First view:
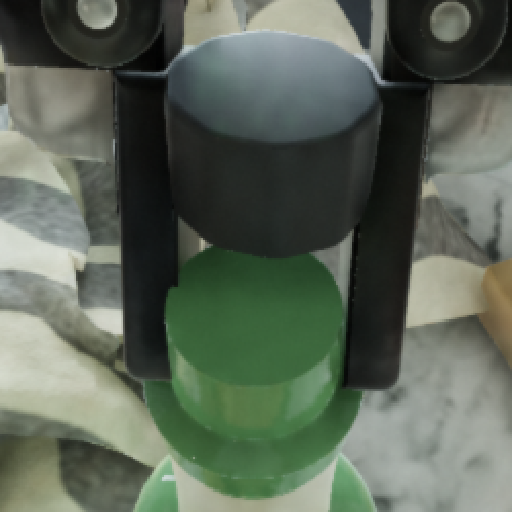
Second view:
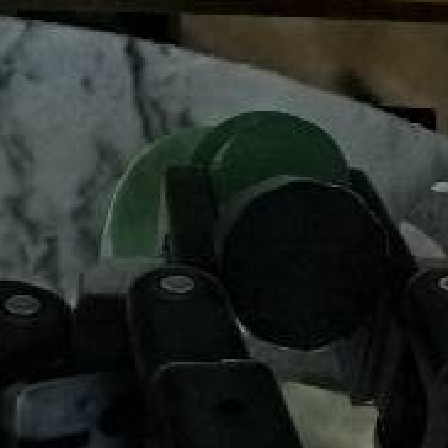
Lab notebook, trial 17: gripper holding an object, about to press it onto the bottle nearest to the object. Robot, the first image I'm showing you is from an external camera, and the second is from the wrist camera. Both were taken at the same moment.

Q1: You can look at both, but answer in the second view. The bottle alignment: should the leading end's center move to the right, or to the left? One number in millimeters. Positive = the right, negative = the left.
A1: +1.5
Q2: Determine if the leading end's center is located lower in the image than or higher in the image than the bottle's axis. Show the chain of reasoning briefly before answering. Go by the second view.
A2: Leading end at (285, 255), bottle at (285, 181)
Gap along the axis ≈ 6.3 mm
Pushed straight on, it lands at (277, 258)
Its miss has a component of 76.4 px toward the bottom of the picture
Scale that way ≈ 6.74 px/mm
Offset = 76.4 / 6.74 = 11.3 mm
So: Lower
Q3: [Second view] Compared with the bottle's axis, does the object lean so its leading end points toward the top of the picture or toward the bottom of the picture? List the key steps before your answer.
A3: Leading end at (285, 255)
10 mm back along its center line: (299, 264)
If it were straight, that would be at (300, 250)
The difference has a component of 13.5 px toward the bottom of the picture
At about 7.58 px/mm, that's 13.5 / 7.58 = 1.8 mm
Its back end leans asin(1.8 / 10) = 10° that way, so its leading end points toward the top of the picture
So: Up
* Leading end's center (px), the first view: (269, 192)
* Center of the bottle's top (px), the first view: (254, 306)
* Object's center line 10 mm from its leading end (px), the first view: (273, 120)
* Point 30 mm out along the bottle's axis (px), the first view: (254, 115)
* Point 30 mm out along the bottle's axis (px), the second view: (332, 148)
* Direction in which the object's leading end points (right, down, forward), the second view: [0.02, 0.05, 1.00]
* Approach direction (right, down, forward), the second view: [0.00, 0.23, 0.97]
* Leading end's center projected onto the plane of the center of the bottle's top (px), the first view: (268, 226)
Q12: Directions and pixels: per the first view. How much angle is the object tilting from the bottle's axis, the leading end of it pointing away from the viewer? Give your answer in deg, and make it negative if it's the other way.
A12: -10
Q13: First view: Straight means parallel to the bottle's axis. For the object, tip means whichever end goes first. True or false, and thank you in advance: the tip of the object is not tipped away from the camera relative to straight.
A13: True
